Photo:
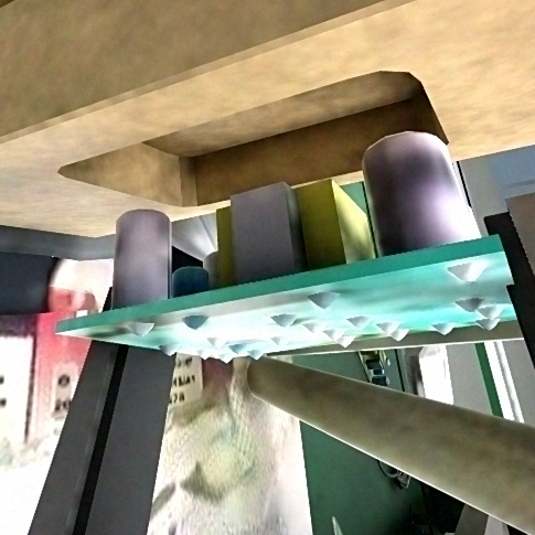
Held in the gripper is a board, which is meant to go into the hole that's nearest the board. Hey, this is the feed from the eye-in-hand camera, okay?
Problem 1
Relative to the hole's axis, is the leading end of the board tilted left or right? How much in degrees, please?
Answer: right, 1°
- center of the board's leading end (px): (296, 212)
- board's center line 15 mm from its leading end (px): (311, 313)
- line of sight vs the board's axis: 69°
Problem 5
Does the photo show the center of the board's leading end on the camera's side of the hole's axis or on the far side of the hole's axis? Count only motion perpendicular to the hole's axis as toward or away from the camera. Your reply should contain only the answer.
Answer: far side
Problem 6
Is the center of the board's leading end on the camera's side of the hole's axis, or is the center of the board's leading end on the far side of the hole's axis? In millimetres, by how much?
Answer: far side, 4.9 mm
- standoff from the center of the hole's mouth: 7.6 mm
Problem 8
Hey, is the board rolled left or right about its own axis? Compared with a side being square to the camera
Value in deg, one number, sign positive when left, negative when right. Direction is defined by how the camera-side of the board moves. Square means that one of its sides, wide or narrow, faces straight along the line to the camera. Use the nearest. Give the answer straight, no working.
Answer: 19
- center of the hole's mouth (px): (260, 160)
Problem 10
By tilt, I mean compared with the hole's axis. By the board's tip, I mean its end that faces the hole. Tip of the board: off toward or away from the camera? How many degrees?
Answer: Away, 10°
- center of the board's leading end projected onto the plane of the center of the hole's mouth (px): (289, 165)
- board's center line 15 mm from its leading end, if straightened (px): (312, 315)
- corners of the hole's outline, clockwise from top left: (39, 171), (415, 58), (452, 150), (186, 209)
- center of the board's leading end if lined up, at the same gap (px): (267, 209)
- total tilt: 10°
